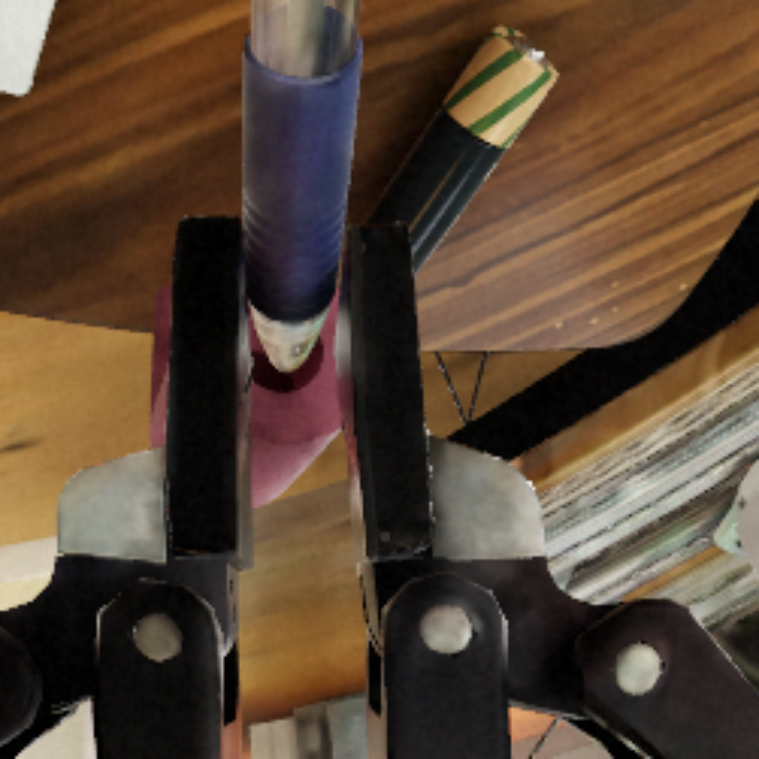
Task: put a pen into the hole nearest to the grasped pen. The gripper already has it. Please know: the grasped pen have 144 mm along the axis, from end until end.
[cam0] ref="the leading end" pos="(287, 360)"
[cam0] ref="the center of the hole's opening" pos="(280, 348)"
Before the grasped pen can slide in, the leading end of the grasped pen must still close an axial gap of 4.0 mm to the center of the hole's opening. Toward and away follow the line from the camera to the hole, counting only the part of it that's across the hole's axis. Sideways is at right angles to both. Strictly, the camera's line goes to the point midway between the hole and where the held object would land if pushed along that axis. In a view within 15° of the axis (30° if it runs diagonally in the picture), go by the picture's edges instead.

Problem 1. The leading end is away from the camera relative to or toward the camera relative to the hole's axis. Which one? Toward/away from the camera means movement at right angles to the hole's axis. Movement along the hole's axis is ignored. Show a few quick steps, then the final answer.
Leading end at (287, 360), hole at (280, 348)
Gap along the axis ≈ 4.0 mm
Pushed straight in, it lands at (280, 371)
Its miss has a component of 19.2 px toward the camera
Scale that way ≈ 6.46 px/mm
Offset = 19.2 / 6.46 = 3.0 mm
Final answer: toward
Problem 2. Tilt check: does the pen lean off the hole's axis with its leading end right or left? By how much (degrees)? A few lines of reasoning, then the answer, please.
Leading end at (287, 360)
50 mm back along its center line: (299, 98)
If it were straight, that would be at (417, 153)
The difference has a component of 129.8 px left
At about 10.81 px/mm, that's 129.8 / 10.81 = 12.0 mm
Its back end leans asin(12.0 / 50) = 14° that way, so its leading end points right
Final answer: 14° right
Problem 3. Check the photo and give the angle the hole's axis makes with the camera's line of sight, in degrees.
27
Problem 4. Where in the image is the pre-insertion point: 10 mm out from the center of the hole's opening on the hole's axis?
(298, 319)
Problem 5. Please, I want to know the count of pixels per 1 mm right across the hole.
7.2
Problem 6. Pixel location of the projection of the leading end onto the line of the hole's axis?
(287, 337)
